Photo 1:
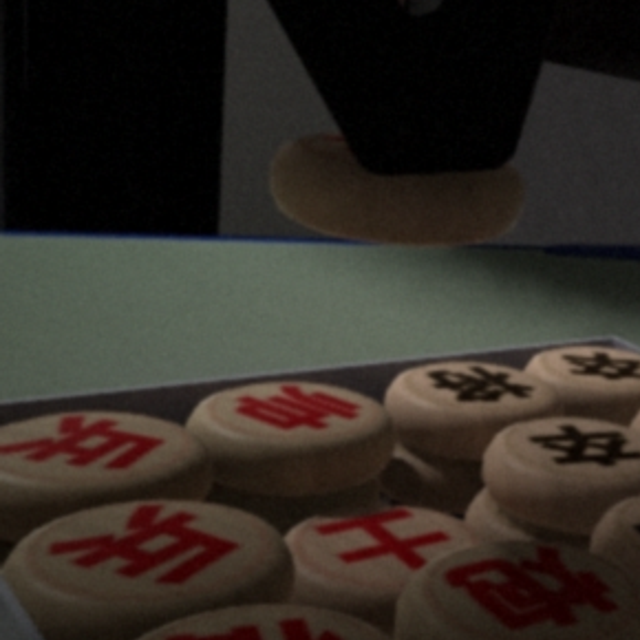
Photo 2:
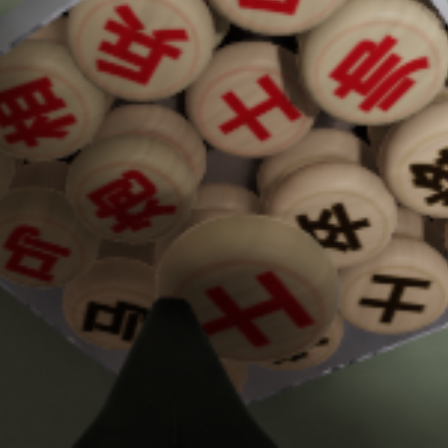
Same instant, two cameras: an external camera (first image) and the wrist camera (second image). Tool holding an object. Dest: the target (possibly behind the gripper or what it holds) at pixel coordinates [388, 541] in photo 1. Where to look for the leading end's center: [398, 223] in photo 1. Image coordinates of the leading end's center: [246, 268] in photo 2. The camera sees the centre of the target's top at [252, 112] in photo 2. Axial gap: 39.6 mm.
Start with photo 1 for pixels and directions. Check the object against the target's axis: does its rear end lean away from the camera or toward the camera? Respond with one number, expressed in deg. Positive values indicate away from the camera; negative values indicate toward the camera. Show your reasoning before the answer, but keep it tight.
If it were straight, the object would be seen about 79° from end-on
It's seen about 78° from end-on
Its rear end leans 79 - 78 = 1° toward the camera, so its leading end points away from the camera
So: -1
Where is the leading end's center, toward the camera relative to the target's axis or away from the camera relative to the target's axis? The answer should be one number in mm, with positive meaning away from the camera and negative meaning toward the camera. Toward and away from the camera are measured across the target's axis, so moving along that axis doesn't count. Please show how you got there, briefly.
Photo 1: leading end at [398, 223], target at [388, 541]
Photo 2: leading end at [246, 268], target at [252, 112]
Let g be the gap along the axis, d the offset away from photo 1's camera, and s the offset to the right in photo 1
s ≈ -1.7 mm
In photo 1 it looks 34.4 mm out along the axis: 0.9 g + 0.44 d = 34.4
In photo 2 it looks -2.4 mm across the axis (right is positive): 1.0 d + 0.03 s = -2.4
Solving: g = 39.4 mm, d = -2.3 mm
So: -2.3
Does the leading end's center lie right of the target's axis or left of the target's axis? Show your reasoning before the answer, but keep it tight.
Leading end at [398, 223], target at [388, 541]
Gap along the axis ≈ 39.6 mm
Pushed straight on, it lands at [373, 550]
Its miss has a component of 14.7 px left
Scale that way ≈ 8.65 px/mm
Offset = 14.7 / 8.65 = 1.7 mm
So: Left
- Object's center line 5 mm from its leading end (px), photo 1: [401, 178]
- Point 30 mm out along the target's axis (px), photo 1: [408, 302]
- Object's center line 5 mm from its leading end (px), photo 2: [246, 296]
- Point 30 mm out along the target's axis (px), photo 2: [259, 228]
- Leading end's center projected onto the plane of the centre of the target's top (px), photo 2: [240, 106]
